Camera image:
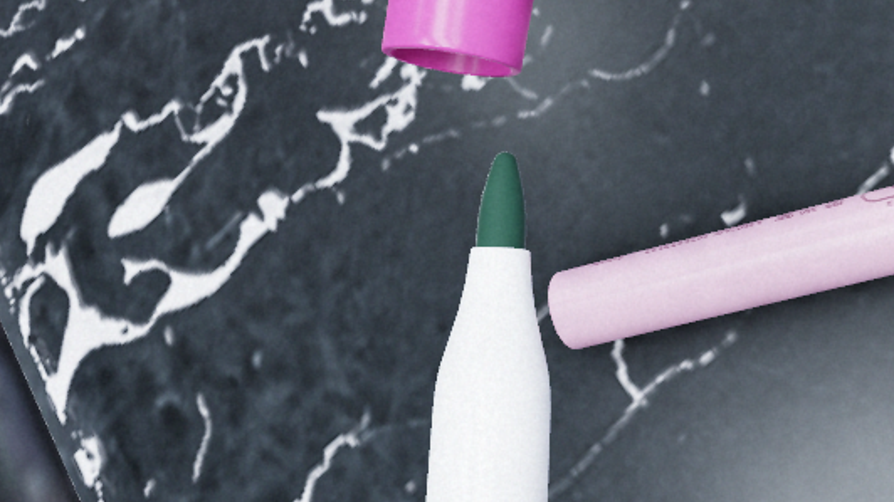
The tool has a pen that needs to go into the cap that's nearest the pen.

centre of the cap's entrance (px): (451, 62)
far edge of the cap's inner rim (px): (451, 71)
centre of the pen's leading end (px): (505, 151)
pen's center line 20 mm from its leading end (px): (490, 442)
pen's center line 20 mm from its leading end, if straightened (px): (462, 439)
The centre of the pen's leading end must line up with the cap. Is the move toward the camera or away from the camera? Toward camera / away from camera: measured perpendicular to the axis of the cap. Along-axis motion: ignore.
away
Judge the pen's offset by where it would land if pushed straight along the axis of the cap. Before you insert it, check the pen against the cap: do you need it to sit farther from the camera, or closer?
Farther
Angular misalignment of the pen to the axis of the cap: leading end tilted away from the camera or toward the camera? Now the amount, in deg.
away, 1°
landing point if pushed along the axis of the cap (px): (520, 52)
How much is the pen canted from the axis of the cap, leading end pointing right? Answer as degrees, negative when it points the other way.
-5
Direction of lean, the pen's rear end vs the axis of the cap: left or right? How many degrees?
right, 5°
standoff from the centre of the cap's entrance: 7 mm
